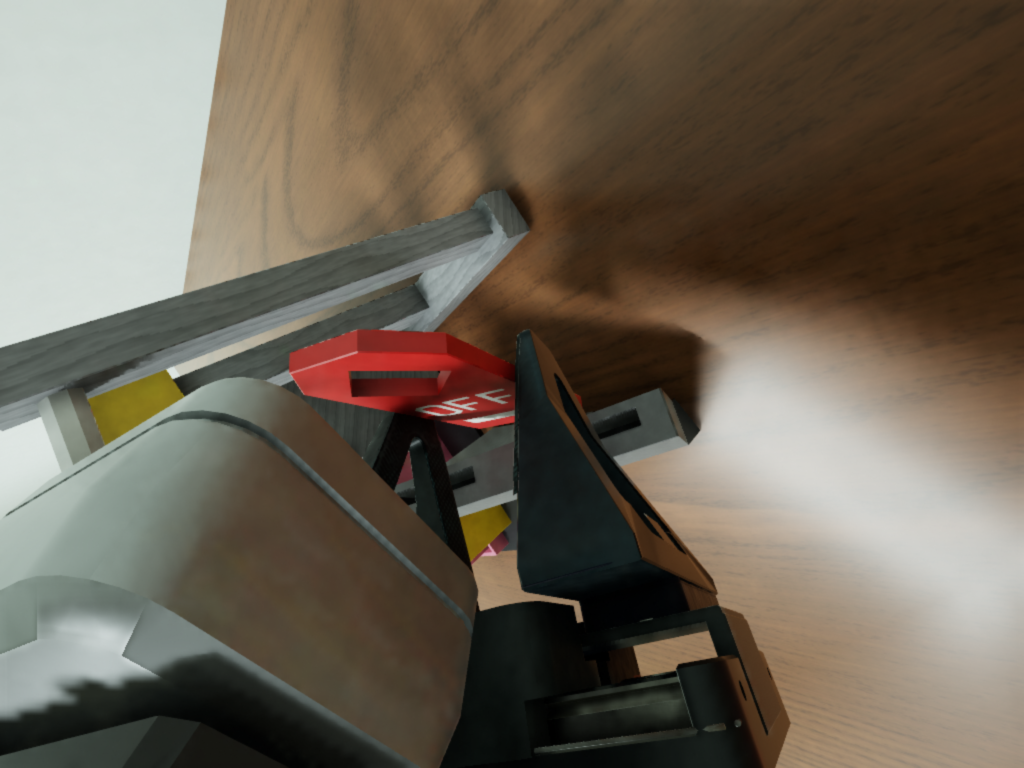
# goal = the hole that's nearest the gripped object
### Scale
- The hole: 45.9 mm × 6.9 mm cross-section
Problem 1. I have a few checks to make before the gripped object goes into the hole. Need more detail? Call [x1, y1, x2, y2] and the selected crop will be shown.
[200, 130, 770, 700]
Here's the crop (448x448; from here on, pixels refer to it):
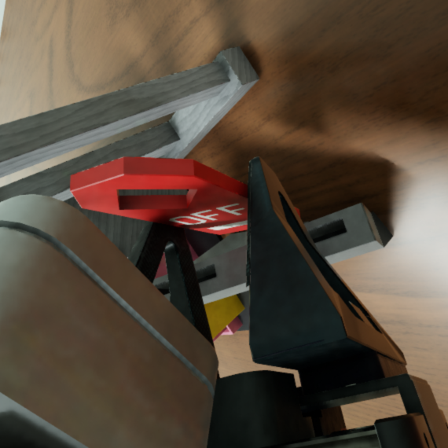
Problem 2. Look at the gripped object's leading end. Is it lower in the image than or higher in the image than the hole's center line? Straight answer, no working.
higher
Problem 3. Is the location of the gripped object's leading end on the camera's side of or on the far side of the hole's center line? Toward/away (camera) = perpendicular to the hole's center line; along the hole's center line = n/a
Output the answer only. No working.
far side
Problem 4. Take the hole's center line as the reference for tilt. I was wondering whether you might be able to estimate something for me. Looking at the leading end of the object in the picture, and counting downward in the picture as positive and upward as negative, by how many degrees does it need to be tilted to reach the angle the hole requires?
+3°
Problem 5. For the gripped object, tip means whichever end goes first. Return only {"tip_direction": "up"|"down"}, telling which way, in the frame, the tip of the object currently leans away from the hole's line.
{"tip_direction": "up"}
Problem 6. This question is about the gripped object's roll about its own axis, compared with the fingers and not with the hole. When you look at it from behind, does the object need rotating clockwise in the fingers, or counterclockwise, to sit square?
counterclockwise
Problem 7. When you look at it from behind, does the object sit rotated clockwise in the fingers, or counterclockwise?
clockwise
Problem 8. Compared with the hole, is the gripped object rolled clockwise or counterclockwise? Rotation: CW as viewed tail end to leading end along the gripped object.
clockwise
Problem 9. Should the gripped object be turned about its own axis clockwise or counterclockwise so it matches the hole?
counterclockwise
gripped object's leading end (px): [257, 222]
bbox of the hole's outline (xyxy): [252, 217, 347, 263]
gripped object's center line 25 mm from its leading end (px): [231, 214]
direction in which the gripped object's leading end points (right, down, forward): [0.47, 0.19, 0.86]
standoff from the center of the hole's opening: 2.7 mm
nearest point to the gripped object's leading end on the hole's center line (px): [294, 240]
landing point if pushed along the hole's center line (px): [259, 223]
